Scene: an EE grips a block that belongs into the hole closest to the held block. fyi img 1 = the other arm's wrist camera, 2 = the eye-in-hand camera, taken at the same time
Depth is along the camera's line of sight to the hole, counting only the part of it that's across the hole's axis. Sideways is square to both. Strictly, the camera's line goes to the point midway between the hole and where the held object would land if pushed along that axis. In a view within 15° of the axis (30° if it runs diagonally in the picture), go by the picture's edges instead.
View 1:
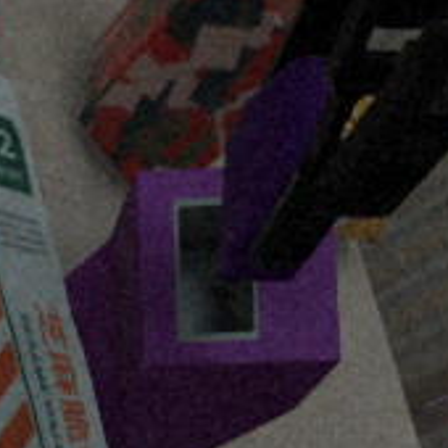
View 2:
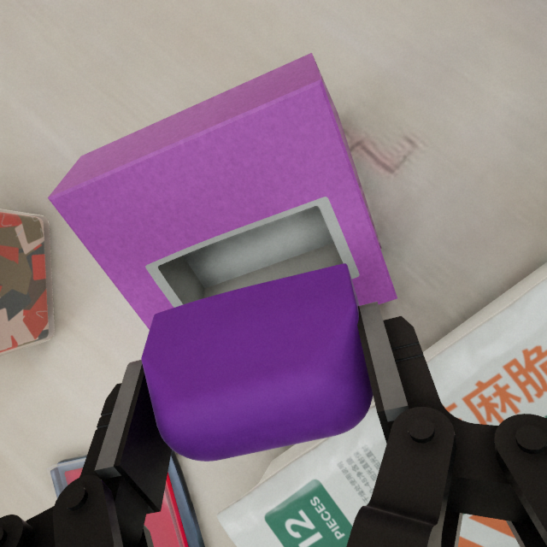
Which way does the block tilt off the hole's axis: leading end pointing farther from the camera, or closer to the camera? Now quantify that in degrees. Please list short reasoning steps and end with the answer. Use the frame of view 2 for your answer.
If it were straight, the block would be seen about 41° from end-on
It's seen about 43° from end-on
Its rear end leans 43 - 41 = 2° farther from the camera, so its leading end points closer to the camera
=> Closer, 2°

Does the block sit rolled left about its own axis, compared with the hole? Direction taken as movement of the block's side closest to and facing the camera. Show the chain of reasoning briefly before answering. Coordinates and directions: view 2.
Across its leading end, its midline runs from (172, 343) to (357, 297)
Matched to the hole, that would run from (176, 349) to (355, 291)
So it's rolled about 5° right
=> No

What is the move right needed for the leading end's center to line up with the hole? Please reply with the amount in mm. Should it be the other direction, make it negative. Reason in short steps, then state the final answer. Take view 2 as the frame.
Leading end at (262, 321), hole at (252, 270)
Gap along the axis ≈ 33.6 mm
Pushed straight in, it lands at (262, 262)
Its miss has a component of 9.6 px right
Scale that way ≈ 2.64 px/mm
Offset = 9.6 / 2.64 = 3.6 mm
=> -3.6

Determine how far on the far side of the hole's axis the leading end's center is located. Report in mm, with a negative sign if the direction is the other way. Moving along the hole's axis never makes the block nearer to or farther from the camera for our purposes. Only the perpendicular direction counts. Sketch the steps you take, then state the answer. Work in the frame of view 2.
View 2: leading end at (262, 321), hole at (252, 270)
View 1: leading end at (258, 214), hole at (216, 268)
Let g be the gap along the axis, d the offset away from view 2's camera, and s the offset to the right in view 2
s ≈ 3.6 mm
In view 2 it looks 16.3 mm out along the axis: 0.58 g + 0.82 d - 0.01 s = 16.3
In view 1 it looks 21.2 mm out along the axis: 0.7 g - 0.06 d - 0.71 s = 21.2
Solving: g = 33.6 mm, d = -3.8 mm
=> -3.8

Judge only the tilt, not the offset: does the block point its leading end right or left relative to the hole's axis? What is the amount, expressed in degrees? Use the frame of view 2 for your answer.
0°

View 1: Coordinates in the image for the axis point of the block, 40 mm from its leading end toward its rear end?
(312, 117)

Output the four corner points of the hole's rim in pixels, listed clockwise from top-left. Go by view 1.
(177, 206), (249, 203), (255, 332), (182, 334)

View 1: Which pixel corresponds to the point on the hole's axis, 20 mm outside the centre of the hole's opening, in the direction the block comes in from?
(237, 232)

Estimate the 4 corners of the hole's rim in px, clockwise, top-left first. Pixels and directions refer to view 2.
(155, 264), (318, 203), (348, 275), (197, 326)

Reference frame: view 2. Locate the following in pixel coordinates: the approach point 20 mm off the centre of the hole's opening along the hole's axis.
(251, 303)

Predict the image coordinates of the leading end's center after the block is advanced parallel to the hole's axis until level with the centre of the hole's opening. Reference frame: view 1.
(220, 277)

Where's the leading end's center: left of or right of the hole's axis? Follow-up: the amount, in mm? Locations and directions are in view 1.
Right, 4.1 mm

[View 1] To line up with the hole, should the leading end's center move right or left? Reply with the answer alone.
Left
